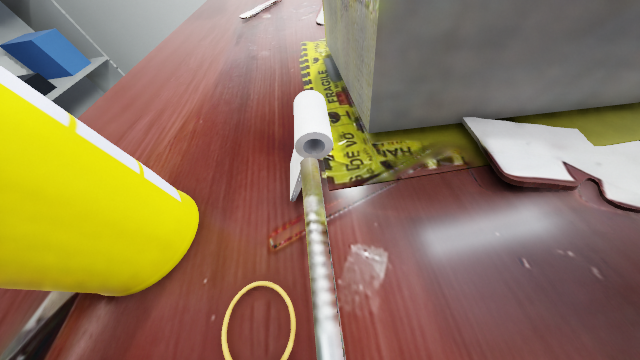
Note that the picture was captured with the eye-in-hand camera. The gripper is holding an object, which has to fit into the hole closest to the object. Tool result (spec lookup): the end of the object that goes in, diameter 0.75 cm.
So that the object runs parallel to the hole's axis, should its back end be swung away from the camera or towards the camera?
towards
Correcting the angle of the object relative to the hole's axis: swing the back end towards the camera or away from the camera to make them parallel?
towards
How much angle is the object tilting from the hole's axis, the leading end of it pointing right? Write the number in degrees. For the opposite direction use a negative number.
-2
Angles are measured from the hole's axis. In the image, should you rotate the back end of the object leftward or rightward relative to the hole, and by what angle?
Leftward, 2°
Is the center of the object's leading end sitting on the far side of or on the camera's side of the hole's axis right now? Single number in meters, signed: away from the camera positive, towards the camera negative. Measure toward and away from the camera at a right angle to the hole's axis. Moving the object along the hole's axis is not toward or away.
0.000
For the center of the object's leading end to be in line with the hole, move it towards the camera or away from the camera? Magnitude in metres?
0.000 m
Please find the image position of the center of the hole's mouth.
(314, 147)
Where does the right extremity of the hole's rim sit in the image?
(325, 146)
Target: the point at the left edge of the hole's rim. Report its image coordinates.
(302, 147)
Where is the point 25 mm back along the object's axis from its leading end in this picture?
(316, 223)
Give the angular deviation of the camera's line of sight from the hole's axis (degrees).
45
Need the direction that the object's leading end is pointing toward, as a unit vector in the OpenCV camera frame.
[-0.13, -0.87, 0.47]
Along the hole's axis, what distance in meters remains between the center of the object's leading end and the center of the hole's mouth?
0.009 m
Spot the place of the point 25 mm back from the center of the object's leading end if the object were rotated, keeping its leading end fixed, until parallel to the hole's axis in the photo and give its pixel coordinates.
(313, 221)
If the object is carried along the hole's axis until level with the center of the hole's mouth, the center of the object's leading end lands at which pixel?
(307, 146)
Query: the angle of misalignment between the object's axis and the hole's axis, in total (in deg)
7
